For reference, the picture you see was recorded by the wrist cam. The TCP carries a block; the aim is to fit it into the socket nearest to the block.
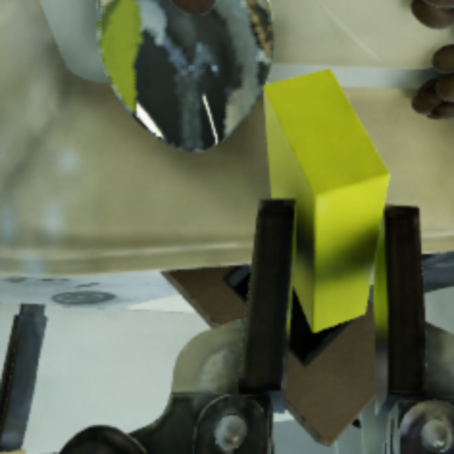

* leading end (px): [318, 276]
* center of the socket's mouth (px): [288, 298]
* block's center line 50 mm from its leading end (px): [323, 155]
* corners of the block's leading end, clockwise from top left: [274, 240], [324, 224], [366, 314], [312, 334]
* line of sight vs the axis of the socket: 10.2 degrees
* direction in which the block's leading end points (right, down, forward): [-0.07, 0.58, 0.81]
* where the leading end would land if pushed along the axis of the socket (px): [305, 294]
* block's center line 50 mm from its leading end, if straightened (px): [354, 225]
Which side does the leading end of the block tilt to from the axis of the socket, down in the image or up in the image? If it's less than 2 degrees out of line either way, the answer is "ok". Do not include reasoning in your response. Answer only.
down
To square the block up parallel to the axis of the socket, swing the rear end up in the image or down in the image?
down
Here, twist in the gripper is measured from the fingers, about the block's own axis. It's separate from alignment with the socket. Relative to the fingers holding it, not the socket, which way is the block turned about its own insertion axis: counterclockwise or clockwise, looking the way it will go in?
Counterclockwise
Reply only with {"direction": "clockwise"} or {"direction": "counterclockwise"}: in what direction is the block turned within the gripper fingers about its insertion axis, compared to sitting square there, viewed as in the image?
{"direction": "counterclockwise"}
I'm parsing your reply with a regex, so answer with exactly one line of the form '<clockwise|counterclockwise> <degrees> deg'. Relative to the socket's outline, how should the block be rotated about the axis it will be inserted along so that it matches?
counterclockwise 24.1 deg
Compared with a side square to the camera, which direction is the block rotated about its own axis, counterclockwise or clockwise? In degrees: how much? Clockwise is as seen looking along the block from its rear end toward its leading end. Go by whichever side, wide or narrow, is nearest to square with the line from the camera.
counterclockwise, 23.2 degrees
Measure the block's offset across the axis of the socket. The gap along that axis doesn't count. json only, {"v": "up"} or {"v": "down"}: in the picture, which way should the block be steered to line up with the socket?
{"v": "down"}
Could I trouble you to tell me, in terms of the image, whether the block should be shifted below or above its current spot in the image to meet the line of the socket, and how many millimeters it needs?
Below, 1.5 mm
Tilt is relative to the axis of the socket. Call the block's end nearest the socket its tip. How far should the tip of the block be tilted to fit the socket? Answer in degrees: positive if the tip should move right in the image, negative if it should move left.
-6.7°
